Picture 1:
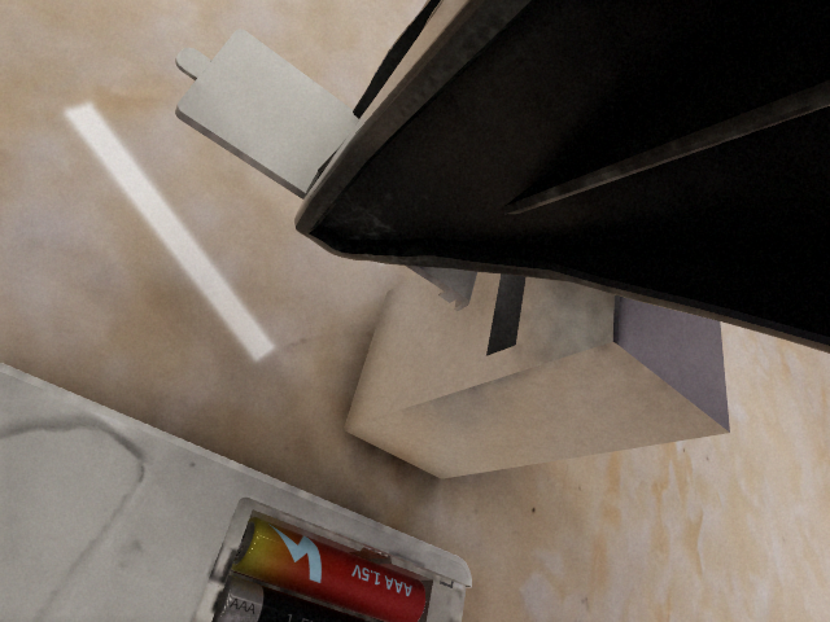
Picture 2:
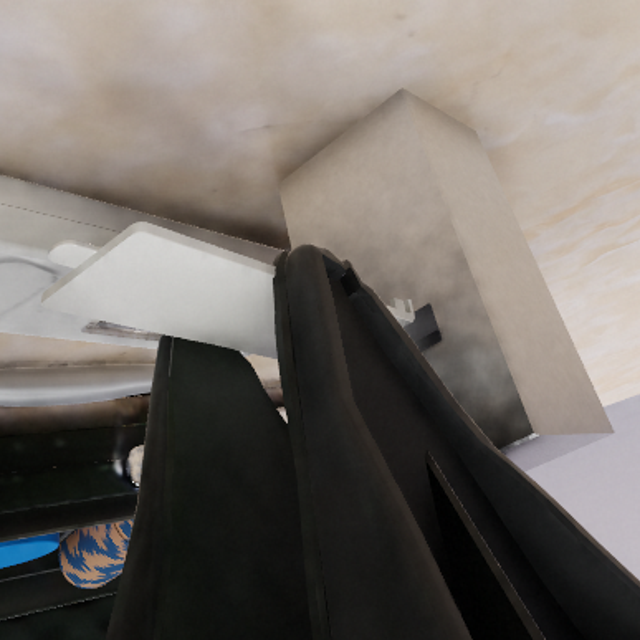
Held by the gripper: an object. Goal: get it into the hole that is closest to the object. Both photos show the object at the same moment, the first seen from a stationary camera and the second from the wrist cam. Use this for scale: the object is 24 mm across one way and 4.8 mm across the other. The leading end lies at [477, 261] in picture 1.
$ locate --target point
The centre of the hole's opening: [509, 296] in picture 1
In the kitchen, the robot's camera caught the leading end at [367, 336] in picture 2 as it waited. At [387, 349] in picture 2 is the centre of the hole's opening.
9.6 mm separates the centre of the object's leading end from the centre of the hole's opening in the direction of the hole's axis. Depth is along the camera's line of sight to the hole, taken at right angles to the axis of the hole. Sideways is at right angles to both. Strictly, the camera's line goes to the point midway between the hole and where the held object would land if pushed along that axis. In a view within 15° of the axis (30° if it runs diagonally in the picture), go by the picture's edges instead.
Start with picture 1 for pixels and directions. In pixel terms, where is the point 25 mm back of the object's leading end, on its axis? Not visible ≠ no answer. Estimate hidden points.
[379, 193]
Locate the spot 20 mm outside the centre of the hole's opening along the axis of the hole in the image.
[439, 244]
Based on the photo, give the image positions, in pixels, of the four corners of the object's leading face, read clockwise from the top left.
[482, 225], [496, 215], [473, 303], [458, 311]
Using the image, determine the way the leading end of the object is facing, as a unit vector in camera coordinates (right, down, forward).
[0.80, 0.49, 0.35]
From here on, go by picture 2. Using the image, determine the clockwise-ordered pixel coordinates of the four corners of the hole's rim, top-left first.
[337, 357], [430, 302], [442, 340], [345, 394]
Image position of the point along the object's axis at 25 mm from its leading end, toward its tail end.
[276, 309]
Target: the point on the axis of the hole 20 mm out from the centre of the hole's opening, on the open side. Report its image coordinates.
[321, 341]
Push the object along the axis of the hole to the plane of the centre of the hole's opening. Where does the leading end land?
[397, 340]
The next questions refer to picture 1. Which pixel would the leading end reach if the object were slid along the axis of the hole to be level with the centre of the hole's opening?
[509, 285]
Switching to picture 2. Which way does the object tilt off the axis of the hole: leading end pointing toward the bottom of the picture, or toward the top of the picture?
Down
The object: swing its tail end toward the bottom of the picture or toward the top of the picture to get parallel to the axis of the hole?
Down
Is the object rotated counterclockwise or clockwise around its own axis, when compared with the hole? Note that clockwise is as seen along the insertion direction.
Clockwise
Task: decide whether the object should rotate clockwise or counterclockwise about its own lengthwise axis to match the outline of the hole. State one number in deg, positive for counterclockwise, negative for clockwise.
+1.8
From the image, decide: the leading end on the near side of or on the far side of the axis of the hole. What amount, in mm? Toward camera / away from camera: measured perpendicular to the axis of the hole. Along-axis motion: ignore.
2 mm to the near side
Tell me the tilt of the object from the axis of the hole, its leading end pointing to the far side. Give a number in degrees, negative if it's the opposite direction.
-0.9
